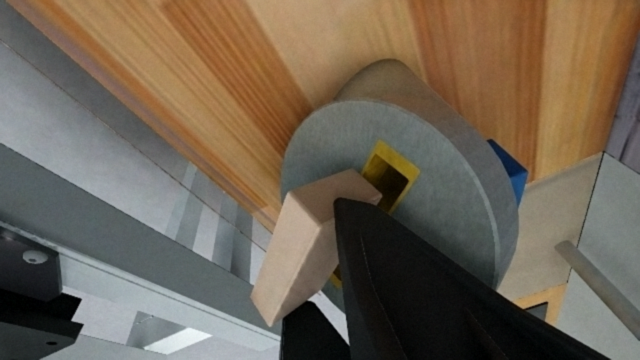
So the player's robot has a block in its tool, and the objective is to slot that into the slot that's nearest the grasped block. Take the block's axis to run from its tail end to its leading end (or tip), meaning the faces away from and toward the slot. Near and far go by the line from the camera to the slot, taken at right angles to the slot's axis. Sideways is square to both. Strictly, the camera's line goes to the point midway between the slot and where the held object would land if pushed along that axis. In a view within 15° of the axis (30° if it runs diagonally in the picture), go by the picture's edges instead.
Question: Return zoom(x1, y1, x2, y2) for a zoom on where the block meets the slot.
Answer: zoom(270, 100, 480, 310)
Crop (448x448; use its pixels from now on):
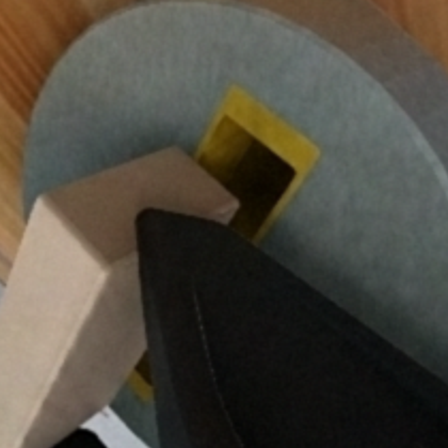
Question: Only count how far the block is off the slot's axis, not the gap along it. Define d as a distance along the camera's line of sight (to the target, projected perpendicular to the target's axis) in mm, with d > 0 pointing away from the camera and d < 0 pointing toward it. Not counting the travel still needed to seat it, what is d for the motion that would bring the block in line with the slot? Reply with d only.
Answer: -5.4
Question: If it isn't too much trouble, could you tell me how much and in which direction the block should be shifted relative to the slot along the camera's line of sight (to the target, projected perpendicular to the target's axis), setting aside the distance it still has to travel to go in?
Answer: 5.4 mm toward the camera
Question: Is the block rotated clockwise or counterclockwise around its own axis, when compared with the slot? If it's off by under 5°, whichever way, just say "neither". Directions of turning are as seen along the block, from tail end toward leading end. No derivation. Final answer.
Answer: neither
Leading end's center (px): [140, 291]
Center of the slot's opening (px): [182, 269]
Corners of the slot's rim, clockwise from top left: [224, 112], [299, 172], [150, 388], [104, 334]
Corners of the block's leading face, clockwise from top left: [178, 142], [245, 202], [112, 403], [70, 351]
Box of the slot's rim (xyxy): [104, 112, 299, 388]
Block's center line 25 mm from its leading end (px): [30, 356]
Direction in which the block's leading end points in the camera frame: [0.70, -0.25, 0.67]
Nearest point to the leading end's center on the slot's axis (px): [158, 283]
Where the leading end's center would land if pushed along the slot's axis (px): [163, 278]
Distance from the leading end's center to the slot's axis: 5.4 mm
